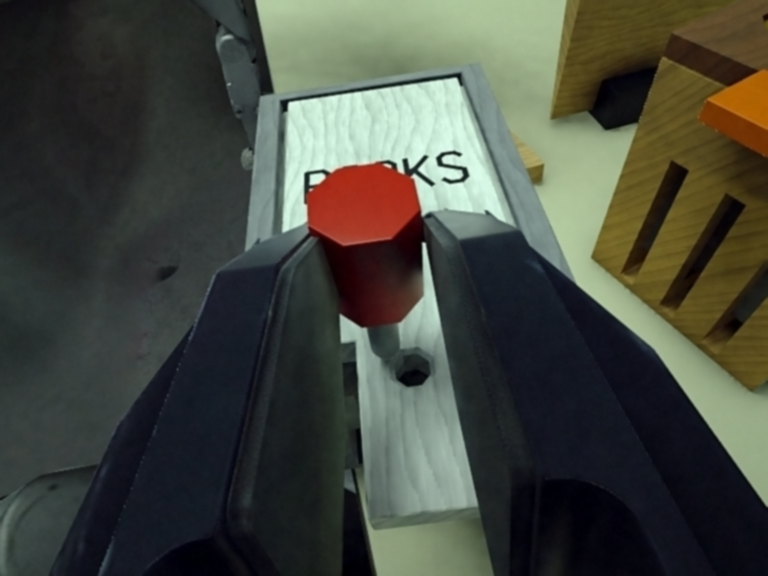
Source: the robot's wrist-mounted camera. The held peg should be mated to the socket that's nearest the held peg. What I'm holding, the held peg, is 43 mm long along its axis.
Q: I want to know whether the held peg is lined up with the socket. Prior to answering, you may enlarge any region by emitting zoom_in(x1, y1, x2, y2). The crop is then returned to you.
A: zoom_in(330, 230, 500, 400)
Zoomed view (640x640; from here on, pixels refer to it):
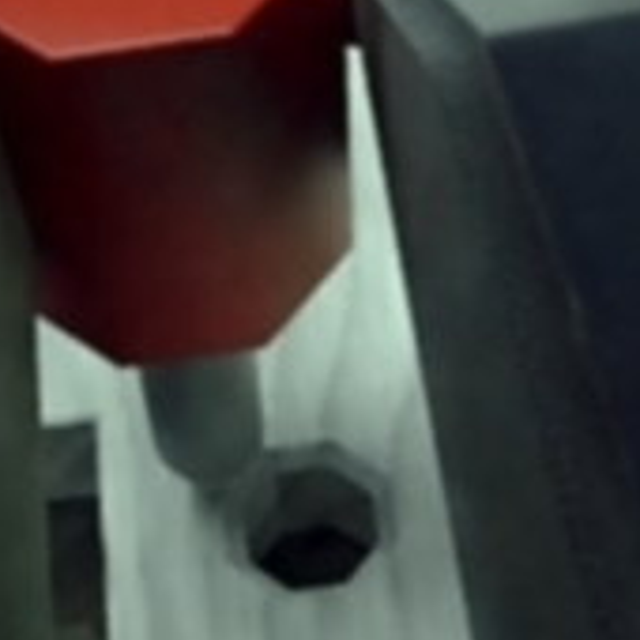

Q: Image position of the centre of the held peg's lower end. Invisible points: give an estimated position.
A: (214, 467)

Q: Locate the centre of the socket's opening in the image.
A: (308, 518)

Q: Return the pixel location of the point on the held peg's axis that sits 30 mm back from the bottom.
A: (158, 119)

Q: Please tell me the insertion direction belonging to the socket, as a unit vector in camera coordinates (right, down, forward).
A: [0.10, 0.60, 0.79]

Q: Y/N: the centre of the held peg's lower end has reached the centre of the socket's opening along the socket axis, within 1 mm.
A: Yes

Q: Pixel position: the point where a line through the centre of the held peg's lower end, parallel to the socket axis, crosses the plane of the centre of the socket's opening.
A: (214, 469)

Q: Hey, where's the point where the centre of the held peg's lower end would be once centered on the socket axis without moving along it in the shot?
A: (308, 515)

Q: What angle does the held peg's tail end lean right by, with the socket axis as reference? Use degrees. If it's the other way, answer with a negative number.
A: 1.1

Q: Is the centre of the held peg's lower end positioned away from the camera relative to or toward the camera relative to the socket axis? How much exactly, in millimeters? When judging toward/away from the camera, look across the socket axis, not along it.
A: Away, 3.8 mm

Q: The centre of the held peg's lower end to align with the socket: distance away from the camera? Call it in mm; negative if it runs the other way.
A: -3.8

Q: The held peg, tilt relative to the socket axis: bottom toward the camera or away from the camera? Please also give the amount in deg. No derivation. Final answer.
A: Away, 1.4 degrees

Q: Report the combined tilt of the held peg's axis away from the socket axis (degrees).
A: 1.7 degrees
